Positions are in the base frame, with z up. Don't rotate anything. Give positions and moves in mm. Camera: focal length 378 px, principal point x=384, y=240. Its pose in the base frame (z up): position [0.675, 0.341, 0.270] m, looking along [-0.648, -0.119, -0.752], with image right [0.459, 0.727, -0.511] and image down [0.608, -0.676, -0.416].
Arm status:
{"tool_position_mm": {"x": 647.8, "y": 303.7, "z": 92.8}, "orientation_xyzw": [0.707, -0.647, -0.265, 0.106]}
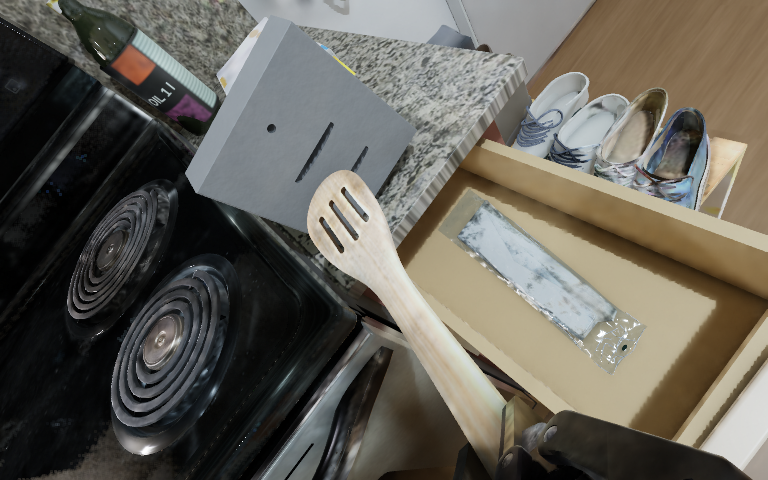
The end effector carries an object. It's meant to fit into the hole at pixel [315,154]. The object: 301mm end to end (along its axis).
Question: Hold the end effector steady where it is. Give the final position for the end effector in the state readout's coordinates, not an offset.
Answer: {"x": 647.8, "y": 303.7, "z": 92.8}
